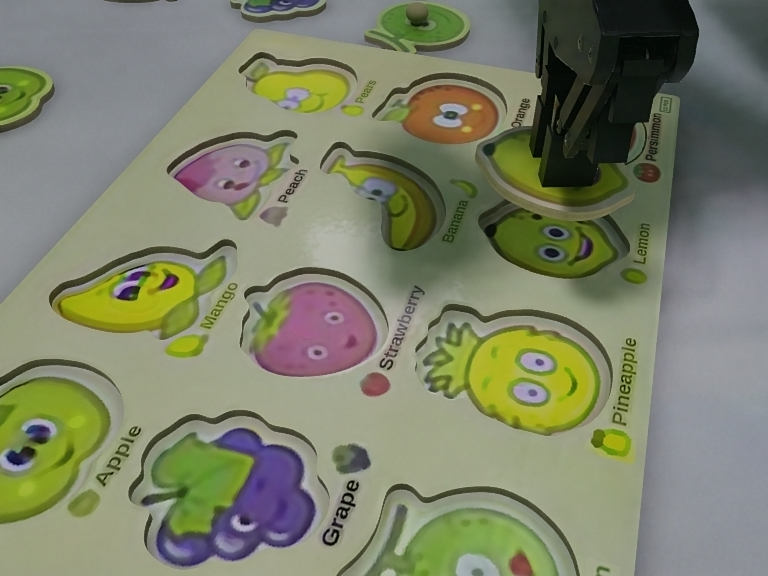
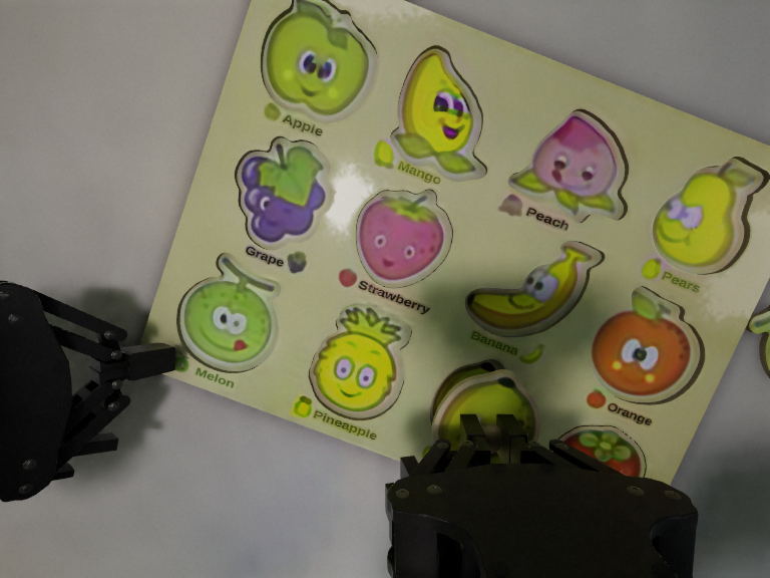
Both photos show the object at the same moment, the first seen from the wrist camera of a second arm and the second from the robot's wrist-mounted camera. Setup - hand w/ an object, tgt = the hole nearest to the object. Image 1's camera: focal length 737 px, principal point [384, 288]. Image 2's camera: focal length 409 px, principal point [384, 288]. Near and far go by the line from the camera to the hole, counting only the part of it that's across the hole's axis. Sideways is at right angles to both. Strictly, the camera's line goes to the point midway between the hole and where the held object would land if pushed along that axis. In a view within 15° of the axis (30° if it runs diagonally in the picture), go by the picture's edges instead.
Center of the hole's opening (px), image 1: [553, 231]
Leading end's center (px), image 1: [554, 174]
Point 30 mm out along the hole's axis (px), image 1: [566, 170]
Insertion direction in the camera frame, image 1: [0.01, 0.69, 0.72]
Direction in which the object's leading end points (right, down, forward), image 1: [-0.08, 0.68, 0.73]
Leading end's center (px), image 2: [484, 425]
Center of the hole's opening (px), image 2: [477, 410]
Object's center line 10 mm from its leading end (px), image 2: [489, 437]
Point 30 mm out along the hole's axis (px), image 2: [490, 435]
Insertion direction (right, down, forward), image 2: [0.01, -0.10, 0.99]
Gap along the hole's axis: 30.6 mm
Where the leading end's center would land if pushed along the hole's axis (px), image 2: [471, 401]
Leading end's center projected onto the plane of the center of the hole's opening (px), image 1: [541, 237]
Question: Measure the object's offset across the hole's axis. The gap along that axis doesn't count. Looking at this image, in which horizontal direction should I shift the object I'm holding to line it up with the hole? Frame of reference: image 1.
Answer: To the right.
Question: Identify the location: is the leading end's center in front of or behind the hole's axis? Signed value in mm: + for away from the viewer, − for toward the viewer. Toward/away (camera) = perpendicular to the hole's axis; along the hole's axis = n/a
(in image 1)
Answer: -4.6
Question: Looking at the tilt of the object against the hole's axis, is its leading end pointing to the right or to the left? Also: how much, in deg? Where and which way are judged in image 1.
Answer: 5° left
